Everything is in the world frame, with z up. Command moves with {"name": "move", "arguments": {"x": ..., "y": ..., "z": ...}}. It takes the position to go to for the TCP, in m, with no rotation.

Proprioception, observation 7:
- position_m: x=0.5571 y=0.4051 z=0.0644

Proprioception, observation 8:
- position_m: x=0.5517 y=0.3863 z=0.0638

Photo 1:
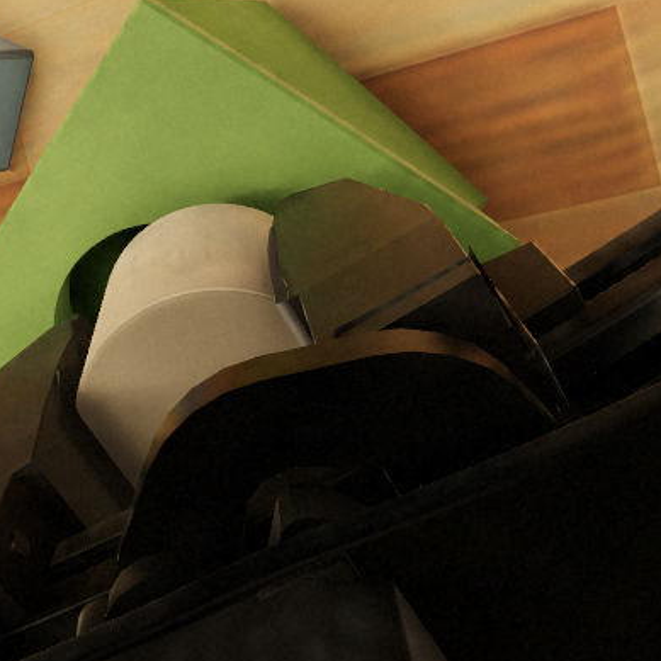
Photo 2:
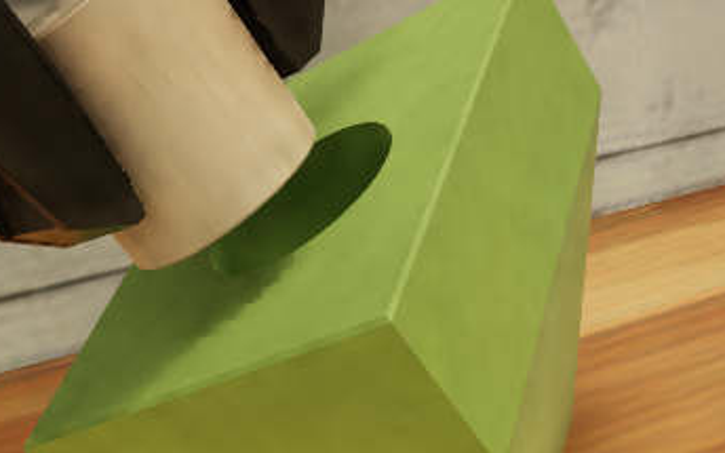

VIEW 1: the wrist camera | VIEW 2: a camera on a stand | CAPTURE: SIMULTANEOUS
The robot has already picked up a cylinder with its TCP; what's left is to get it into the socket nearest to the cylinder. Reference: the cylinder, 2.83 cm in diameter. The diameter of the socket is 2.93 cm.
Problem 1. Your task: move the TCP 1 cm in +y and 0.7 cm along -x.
{"name": "move", "arguments": {"x": 0.5447, "y": 0.3963, "z": 0.0638}}
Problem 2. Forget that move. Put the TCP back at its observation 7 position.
{"name": "move", "arguments": {"x": 0.5571, "y": 0.4051, "z": 0.0644}}
